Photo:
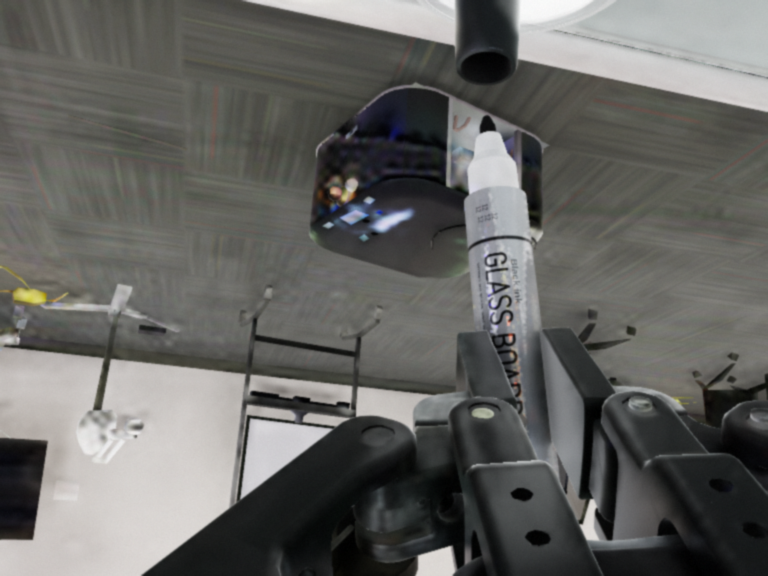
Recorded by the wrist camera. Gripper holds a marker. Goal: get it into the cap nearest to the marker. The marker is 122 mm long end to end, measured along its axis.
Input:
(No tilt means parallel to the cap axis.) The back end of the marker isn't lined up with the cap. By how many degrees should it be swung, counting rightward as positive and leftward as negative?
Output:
-6°
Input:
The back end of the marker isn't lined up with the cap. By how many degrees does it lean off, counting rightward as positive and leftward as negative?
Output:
+6°
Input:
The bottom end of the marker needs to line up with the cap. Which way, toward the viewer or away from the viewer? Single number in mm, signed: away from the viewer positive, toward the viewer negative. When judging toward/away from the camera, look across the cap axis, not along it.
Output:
-4.7
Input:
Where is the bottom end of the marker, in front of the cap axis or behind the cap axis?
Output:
Behind
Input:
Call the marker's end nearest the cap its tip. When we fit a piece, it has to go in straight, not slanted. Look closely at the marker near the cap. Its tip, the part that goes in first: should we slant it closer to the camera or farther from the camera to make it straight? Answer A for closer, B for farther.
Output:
B
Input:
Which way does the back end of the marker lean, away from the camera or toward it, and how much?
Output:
Away from the camera, 2 degrees.
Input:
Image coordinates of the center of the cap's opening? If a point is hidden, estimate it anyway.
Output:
[486, 67]
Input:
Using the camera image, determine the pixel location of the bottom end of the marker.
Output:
[486, 116]
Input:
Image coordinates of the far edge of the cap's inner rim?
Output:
[486, 83]
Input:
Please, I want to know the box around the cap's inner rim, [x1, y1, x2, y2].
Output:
[460, 51, 512, 83]
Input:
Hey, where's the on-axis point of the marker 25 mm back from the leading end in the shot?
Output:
[495, 202]
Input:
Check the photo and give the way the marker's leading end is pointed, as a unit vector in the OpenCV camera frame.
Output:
[-0.05, -0.95, 0.32]
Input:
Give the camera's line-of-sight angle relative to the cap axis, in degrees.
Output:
53
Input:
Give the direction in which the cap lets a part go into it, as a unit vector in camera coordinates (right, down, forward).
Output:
[0.06, -0.94, 0.34]
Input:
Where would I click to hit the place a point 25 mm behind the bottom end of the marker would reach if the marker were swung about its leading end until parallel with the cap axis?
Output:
[485, 201]
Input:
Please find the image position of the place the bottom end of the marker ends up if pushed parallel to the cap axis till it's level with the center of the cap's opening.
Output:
[486, 78]
